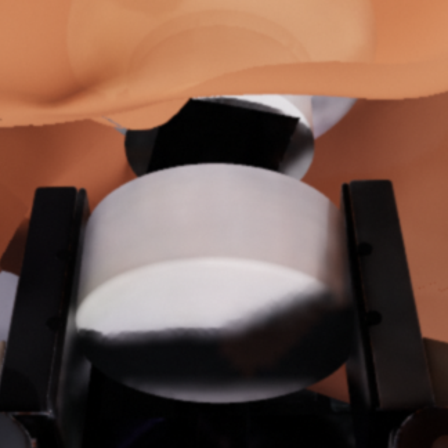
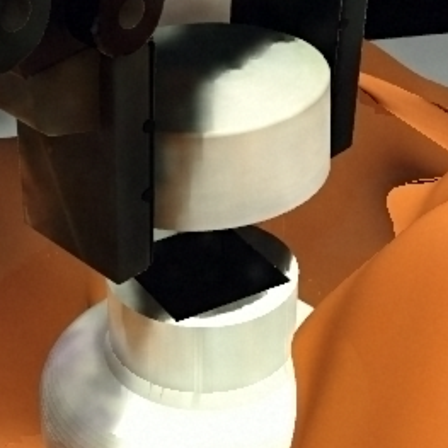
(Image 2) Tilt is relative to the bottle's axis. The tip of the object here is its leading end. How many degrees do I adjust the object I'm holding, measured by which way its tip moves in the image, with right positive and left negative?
-2°

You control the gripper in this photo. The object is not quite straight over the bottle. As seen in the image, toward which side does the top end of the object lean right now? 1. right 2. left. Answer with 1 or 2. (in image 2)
2

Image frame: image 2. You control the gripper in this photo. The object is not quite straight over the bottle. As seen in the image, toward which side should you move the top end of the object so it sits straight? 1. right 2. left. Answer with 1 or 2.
1

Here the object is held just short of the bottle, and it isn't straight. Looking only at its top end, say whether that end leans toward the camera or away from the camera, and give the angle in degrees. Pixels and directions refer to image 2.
Away from the camera, 2°

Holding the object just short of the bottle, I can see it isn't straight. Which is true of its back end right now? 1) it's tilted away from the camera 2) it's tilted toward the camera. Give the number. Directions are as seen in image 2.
1
